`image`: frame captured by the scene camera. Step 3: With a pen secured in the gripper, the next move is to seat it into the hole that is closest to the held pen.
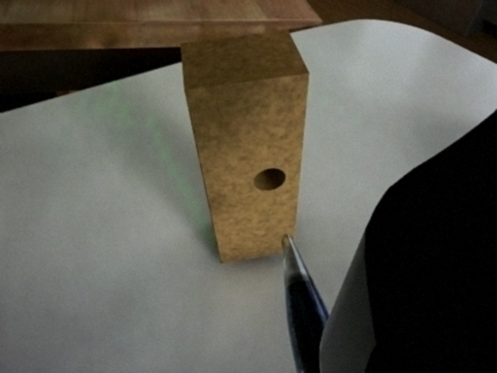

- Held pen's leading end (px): [285, 235]
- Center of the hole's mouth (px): [269, 179]
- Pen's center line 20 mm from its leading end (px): [301, 292]
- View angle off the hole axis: 49°
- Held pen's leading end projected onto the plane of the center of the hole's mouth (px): [269, 175]

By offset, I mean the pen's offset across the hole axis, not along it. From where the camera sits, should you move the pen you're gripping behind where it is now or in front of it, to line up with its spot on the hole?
Behind

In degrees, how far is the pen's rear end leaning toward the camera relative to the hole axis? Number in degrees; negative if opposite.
7
